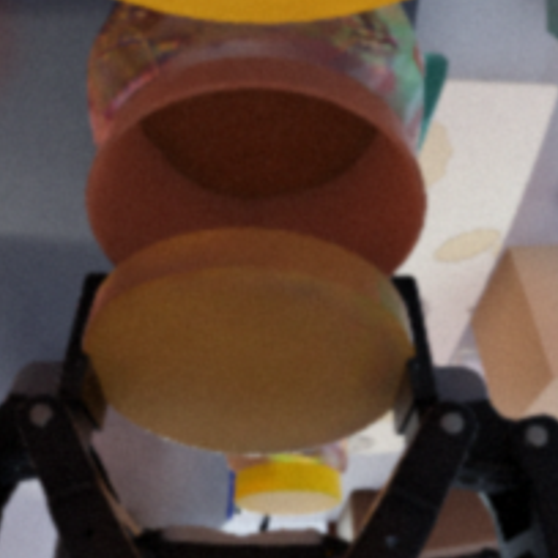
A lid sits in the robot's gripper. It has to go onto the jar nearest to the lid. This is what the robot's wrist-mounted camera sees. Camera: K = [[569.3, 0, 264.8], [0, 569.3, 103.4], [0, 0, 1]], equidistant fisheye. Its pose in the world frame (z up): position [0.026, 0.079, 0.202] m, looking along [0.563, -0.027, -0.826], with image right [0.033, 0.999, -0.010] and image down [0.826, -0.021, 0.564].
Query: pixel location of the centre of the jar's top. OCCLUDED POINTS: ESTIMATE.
(255, 227)
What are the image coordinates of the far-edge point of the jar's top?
(251, 322)
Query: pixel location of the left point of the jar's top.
(87, 218)
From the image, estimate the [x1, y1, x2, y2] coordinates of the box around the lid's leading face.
[92, 228, 408, 423]
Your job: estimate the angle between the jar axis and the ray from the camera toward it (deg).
47 deg
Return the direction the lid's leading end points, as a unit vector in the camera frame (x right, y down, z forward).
[0.01, -0.47, 0.88]
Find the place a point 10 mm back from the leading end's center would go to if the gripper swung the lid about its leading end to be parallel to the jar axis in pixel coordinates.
(248, 381)
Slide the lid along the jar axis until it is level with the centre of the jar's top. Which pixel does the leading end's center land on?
(250, 316)
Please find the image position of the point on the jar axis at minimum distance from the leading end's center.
(254, 260)
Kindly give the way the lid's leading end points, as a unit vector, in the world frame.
[0.11, 0.00, -0.99]
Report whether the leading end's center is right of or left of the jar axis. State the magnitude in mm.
Left, 0.5 mm
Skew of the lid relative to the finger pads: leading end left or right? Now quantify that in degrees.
0 deg
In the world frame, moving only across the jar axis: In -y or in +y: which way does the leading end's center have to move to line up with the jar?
+y
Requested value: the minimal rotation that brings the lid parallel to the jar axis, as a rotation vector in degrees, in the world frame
[0, 7, 0]
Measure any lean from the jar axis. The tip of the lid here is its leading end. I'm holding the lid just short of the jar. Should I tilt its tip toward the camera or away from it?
Toward the camera.
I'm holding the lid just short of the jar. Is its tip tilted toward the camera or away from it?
Away from the camera.
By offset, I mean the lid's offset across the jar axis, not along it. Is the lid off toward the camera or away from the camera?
away from the camera
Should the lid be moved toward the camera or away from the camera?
toward the camera
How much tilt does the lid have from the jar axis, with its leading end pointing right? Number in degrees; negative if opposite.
0
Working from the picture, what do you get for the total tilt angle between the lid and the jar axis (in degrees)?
7 deg
